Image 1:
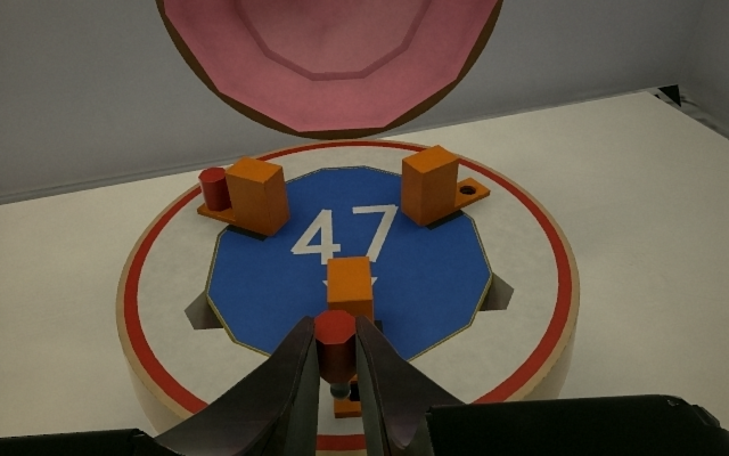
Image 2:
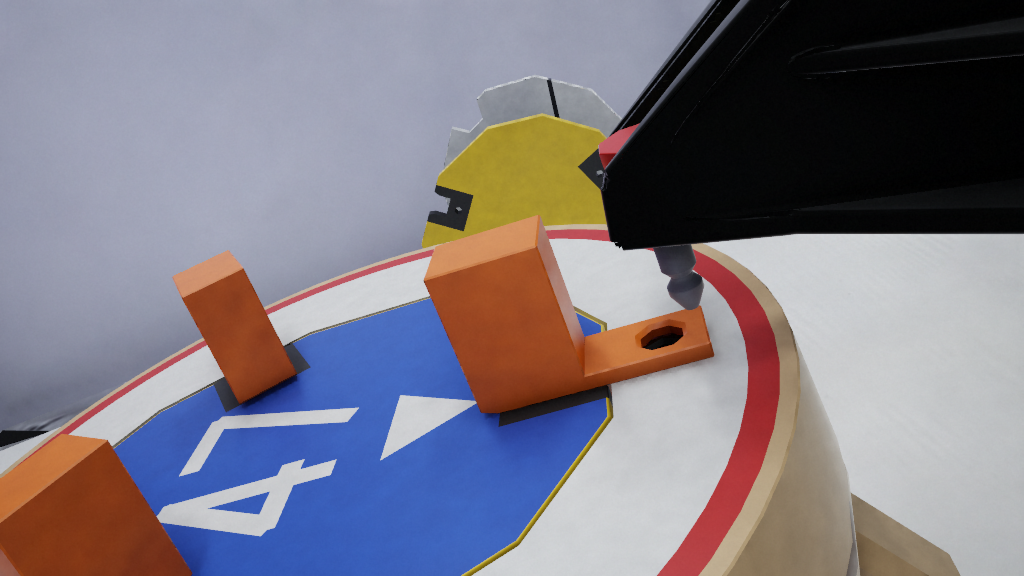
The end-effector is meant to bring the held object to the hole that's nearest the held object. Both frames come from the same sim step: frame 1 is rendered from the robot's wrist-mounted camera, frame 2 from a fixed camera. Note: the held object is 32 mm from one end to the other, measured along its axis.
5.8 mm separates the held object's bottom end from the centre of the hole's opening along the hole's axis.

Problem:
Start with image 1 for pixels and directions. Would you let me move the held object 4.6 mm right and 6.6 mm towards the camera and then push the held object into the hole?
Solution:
Not yet. That move goes the wrong way. Shift the held object 4.6 mm right and 6.6 mm away from the camera. Then guide it straight in.
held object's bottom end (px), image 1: [341, 398]
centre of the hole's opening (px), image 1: [355, 389]
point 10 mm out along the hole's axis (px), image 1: [354, 370]
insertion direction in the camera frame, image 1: [0.03, 0.78, 0.63]
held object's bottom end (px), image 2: [692, 307]
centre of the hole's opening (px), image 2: [660, 334]
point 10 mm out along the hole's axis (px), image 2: [644, 285]
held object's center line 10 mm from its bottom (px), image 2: [675, 255]
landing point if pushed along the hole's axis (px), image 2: [701, 336]
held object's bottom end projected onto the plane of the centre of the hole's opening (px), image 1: [342, 409]
